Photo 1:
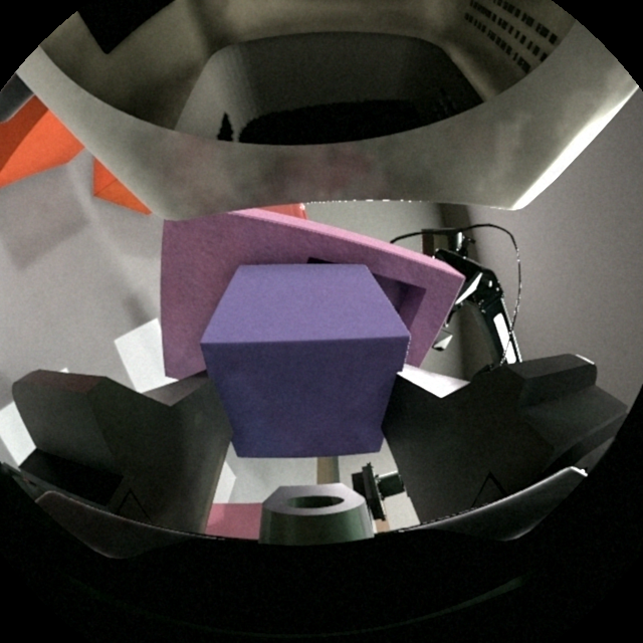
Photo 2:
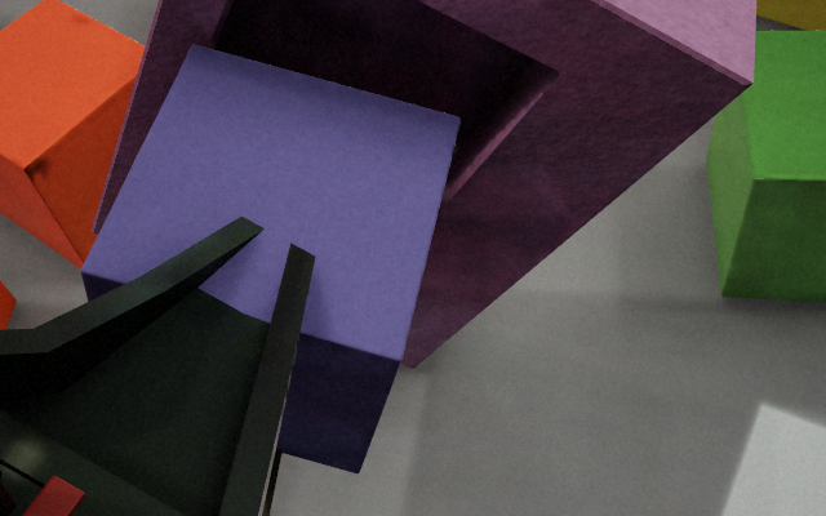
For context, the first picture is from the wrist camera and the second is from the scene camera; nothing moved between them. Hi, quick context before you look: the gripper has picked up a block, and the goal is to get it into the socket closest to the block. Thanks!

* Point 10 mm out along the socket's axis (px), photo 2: (343, 130)

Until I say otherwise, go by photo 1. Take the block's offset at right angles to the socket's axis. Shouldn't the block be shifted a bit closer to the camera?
No
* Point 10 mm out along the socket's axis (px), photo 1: (356, 339)
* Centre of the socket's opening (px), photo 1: (353, 329)
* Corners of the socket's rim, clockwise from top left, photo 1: (308, 256), (429, 289), (384, 382), (280, 365)
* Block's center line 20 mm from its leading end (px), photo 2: (291, 230)
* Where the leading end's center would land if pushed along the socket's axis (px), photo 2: (317, 160)
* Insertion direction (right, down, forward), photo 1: [-0.07, -0.50, 0.87]
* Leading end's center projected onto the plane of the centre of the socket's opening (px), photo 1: (304, 319)
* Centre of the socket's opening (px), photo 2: (355, 96)
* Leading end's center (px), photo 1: (304, 320)

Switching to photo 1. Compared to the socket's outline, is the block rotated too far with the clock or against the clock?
against

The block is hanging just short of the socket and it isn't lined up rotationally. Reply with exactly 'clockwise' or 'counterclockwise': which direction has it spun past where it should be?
counterclockwise
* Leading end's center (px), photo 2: (315, 164)

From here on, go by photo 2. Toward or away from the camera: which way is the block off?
Away from the camera

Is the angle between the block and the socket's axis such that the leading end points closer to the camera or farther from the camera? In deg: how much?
0.4° farther
